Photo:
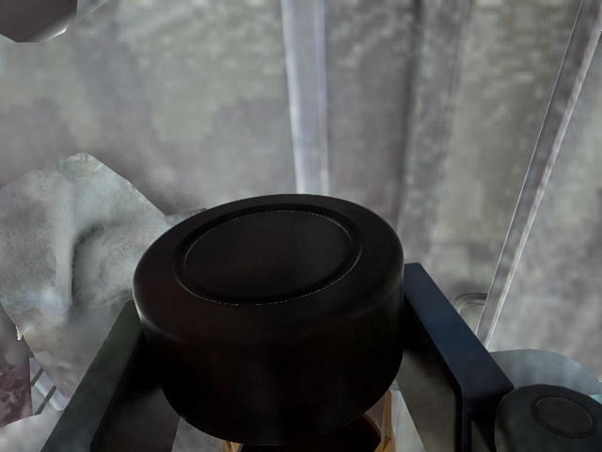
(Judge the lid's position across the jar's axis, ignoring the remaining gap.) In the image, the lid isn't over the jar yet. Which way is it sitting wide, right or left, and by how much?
Left, 2.8 mm

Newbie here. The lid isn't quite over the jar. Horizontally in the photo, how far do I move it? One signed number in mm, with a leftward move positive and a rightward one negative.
-2.8 mm

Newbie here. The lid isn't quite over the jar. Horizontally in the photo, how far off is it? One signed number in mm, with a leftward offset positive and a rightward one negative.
+2.8 mm

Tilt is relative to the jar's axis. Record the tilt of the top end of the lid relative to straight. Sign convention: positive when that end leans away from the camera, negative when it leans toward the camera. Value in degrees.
12°

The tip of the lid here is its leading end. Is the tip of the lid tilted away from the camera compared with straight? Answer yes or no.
no

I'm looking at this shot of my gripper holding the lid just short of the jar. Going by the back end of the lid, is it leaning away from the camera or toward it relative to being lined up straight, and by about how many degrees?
Away from the camera, 12°
